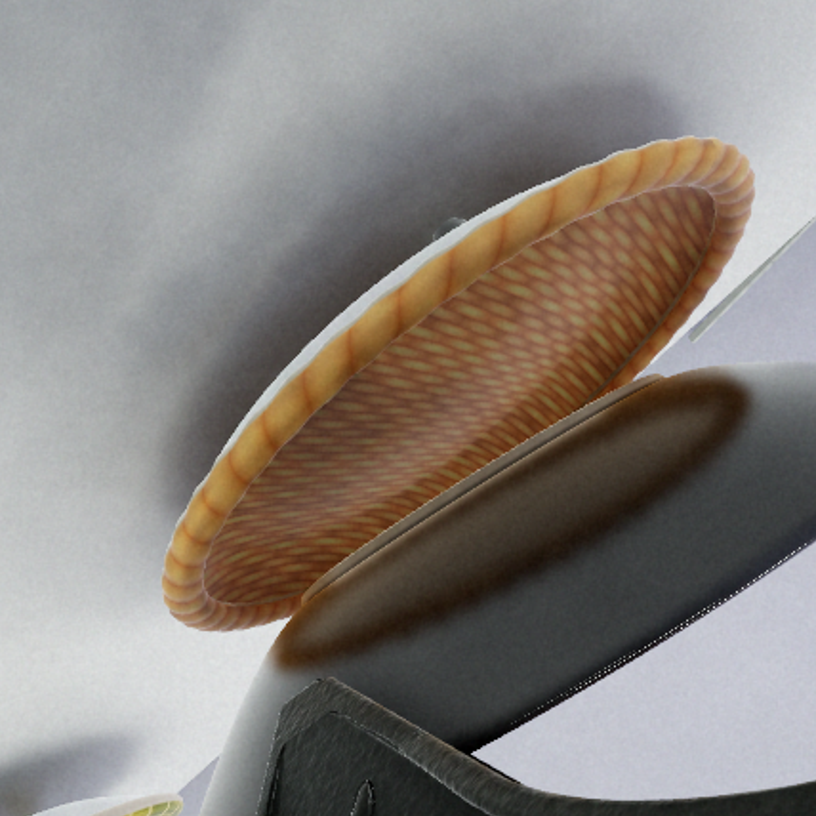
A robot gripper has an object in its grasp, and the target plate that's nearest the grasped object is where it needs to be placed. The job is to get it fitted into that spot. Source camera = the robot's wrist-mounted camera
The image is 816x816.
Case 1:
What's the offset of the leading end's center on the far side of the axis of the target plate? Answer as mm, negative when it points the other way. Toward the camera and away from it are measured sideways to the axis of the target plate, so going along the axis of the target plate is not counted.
-10.4

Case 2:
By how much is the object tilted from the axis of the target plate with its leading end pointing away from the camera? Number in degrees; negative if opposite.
-8.5
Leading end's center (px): (475, 490)
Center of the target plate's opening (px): (472, 439)
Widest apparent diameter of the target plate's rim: 658 px
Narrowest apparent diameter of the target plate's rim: 182 px
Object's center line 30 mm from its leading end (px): (539, 590)
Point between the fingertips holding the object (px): (366, 682)
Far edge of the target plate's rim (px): (505, 489)
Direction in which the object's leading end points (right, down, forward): [-0.53, -0.85, 0.05]
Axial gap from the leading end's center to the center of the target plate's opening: 13.9 mm
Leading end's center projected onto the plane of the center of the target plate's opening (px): (443, 447)
